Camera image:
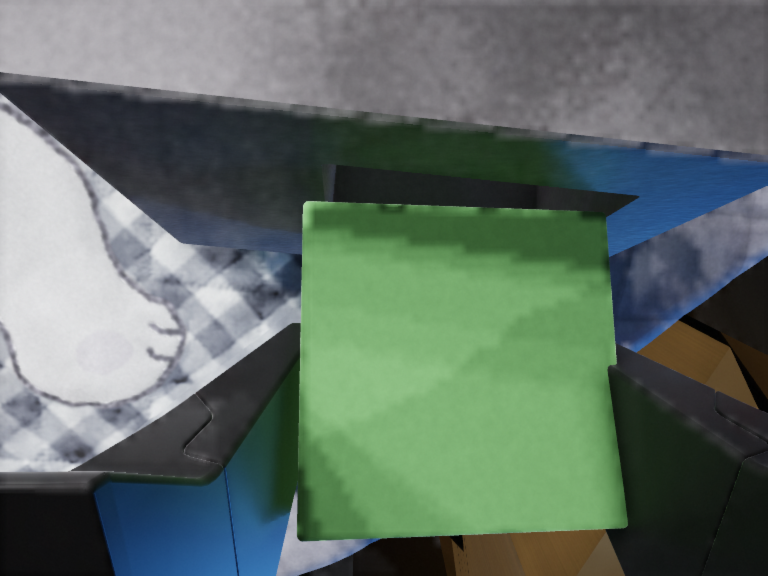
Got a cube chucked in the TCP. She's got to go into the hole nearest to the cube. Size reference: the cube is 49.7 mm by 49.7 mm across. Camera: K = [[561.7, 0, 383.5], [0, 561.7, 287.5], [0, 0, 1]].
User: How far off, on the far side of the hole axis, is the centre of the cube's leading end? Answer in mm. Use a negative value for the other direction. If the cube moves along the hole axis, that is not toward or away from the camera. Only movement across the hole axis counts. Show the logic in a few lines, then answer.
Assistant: Leading end at (428, 242), hole at (452, 223)
Gap along the axis ≈ 4.4 mm
Pushed straight in, it lands at (429, 221)
Its miss has a component of 0.7 px toward the camera
Scale that way ≈ 1.39 px/mm
Offset = 0.7 / 1.39 = 0.5 mm
Final answer: -0.5

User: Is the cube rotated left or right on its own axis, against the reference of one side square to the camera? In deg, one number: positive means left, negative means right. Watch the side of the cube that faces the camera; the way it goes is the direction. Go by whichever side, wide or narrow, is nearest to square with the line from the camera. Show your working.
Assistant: Across its leading end, its midline runs from (304, 239) to (545, 246)
Square to the camera, that would run from (307, 245) to (553, 239)
So it's rolled about 12° right
Final answer: -12

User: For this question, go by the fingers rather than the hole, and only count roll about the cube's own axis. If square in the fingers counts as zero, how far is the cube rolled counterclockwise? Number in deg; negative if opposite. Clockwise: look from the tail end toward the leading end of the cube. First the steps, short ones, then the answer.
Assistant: Across its leading end, its midline runs from (304, 239) to (545, 246)
Square in the fingers, that would run from (305, 242) to (549, 243)
So it's rolled about 5° clockwise
Final answer: -5

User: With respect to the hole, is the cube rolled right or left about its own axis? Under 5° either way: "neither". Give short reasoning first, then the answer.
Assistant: Across its leading end, its midline runs from (304, 239) to (545, 246)
Matched to the hole, that would run from (304, 241) to (548, 244)
So it's rolled about 3° right
Final answer: neither

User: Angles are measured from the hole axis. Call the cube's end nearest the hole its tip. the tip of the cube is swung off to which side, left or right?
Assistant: left

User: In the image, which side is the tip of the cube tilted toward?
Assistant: Left

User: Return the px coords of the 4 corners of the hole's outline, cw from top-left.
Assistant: (321, 163), (641, 195), (533, 261), (328, 241)

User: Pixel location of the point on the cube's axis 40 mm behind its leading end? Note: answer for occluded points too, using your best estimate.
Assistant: (432, 447)

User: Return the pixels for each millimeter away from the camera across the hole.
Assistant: 1.4

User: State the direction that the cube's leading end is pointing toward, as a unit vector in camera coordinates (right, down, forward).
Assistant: [-0.01, -0.99, 0.16]

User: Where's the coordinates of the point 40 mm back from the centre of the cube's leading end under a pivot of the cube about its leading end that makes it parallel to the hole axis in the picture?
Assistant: (414, 446)

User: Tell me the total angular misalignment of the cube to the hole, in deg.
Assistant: 5°
